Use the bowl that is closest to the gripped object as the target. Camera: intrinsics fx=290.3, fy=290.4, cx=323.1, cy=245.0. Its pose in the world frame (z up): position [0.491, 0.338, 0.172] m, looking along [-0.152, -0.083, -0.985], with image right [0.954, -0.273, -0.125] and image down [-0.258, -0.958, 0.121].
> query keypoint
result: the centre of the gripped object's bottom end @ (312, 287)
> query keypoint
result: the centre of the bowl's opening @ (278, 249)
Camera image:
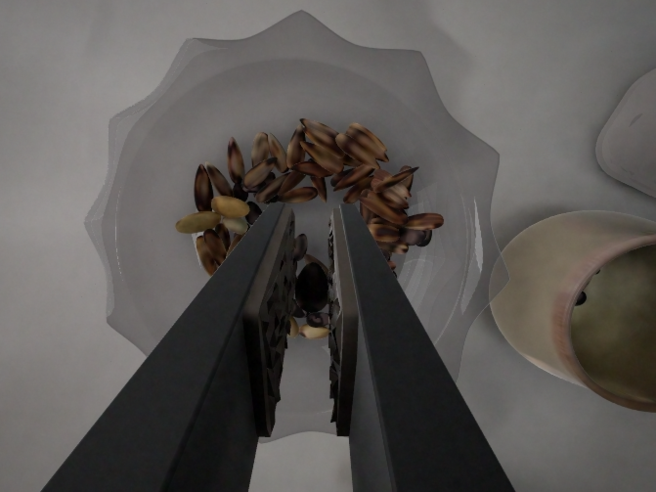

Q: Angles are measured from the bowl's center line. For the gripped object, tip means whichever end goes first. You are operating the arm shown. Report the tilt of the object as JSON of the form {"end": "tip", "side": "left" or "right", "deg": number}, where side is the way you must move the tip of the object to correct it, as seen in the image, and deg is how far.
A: {"end": "tip", "side": "right", "deg": 10.8}

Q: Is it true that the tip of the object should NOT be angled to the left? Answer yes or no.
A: yes

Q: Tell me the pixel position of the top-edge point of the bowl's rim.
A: (274, 55)

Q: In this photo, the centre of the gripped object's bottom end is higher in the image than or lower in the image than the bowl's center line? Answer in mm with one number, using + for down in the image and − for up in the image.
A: +6.4

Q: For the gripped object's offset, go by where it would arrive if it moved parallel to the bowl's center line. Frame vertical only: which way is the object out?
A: Toward the bottom

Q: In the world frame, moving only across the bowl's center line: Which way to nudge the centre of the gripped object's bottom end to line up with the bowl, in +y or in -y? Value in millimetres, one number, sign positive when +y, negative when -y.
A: +11.7

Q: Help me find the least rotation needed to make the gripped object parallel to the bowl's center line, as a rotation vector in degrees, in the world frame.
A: [17, -16, 0]

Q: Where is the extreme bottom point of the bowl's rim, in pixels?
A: (281, 415)

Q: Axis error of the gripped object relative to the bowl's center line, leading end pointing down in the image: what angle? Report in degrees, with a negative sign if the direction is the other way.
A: +20.2

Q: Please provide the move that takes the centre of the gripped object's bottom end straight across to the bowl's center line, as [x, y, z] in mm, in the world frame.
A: [-17.9, 11.7, 0.0]

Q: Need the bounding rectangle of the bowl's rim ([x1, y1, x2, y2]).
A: [115, 55, 468, 414]

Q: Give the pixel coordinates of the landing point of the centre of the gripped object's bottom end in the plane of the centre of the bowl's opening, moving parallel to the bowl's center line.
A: (326, 265)

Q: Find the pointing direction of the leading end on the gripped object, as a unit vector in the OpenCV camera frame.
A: [-0.07, 0.23, 0.97]

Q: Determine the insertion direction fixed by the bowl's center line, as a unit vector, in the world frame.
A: [0.00, 0.00, -1.00]
